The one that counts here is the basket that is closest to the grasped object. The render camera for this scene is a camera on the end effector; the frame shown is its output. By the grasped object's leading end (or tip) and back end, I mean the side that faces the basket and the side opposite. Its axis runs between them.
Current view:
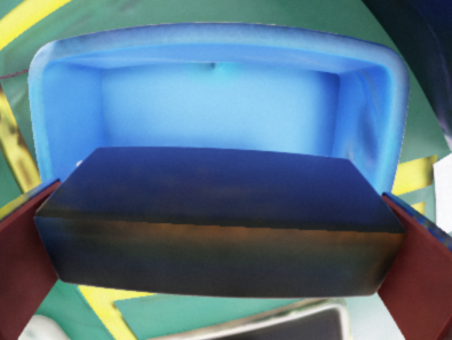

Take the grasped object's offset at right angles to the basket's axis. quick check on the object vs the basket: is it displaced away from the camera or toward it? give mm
away from the camera, 3 mm
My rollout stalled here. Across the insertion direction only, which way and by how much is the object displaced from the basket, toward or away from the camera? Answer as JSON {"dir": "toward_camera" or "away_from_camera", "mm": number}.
{"dir": "away_from_camera", "mm": 3}
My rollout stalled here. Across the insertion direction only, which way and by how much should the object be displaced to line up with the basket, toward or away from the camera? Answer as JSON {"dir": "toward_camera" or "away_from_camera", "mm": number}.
{"dir": "toward_camera", "mm": 3}
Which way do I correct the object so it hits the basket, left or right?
left
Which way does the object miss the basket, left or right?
right
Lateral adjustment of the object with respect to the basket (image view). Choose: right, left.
Left
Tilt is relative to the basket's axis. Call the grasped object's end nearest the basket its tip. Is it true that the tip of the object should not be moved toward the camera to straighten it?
Yes
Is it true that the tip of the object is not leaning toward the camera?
No
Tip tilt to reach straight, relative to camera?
8° away from the camera.
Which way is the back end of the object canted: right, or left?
It's canted right.
